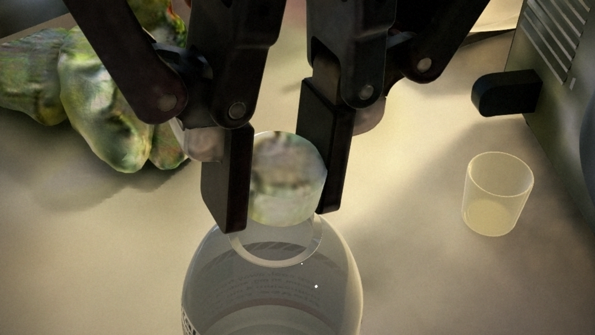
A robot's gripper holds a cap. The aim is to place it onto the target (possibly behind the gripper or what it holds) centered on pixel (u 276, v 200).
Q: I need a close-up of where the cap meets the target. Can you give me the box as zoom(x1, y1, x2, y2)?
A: zoom(220, 100, 350, 230)
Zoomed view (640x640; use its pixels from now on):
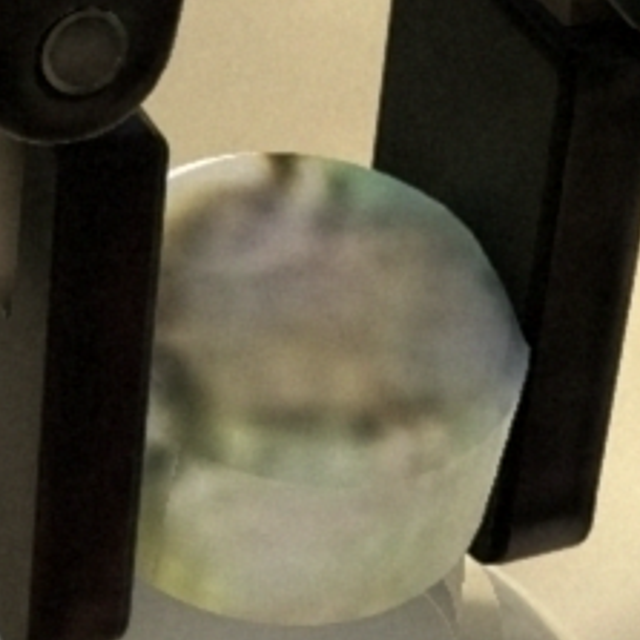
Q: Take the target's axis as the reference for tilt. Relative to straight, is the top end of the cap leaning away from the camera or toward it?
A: It leans 2 degrees toward the camera.
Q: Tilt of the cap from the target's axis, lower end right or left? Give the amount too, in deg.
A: Left, 8°
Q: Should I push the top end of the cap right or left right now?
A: Left
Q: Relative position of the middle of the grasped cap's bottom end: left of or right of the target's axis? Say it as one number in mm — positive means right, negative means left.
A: -0.5
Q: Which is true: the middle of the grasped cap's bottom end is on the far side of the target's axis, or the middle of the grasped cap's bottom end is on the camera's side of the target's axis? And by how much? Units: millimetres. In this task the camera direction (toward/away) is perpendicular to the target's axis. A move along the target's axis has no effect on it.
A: Camera's side, 0.3 mm
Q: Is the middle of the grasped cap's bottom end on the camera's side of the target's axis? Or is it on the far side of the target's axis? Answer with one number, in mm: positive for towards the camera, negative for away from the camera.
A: 0.3
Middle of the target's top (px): x=277, y=493
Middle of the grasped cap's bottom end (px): x=270, y=453
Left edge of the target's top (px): x=81, y=487
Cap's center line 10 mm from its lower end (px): x=298, y=343
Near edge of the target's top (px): x=272, y=639
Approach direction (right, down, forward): [-0.04, 0.72, 0.69]
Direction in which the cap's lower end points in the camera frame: [-0.18, 0.68, 0.71]
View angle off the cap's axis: 43°
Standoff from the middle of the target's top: 3.8 mm
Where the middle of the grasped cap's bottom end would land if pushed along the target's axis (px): x=269, y=496
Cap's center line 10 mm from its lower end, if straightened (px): x=274, y=336
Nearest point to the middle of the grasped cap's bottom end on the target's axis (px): x=278, y=450
